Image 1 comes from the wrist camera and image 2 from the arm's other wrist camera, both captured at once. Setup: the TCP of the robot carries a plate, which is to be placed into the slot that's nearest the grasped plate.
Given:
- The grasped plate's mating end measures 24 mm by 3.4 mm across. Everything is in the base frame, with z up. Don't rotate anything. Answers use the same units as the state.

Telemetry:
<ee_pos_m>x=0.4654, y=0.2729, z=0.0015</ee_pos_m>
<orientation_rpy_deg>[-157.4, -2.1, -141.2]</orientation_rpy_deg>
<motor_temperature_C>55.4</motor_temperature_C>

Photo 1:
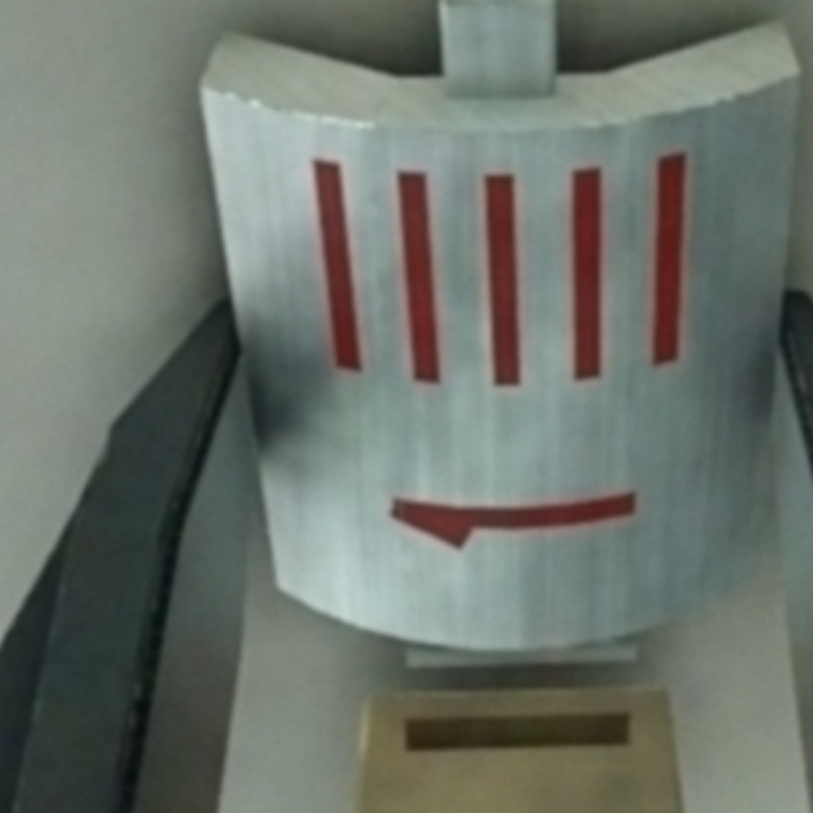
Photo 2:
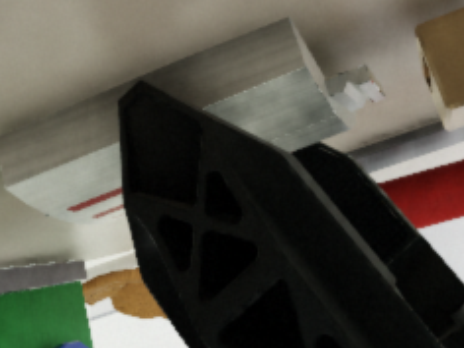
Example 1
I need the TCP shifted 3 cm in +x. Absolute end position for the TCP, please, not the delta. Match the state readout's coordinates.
x=0.4954, y=0.2729, z=0.0015
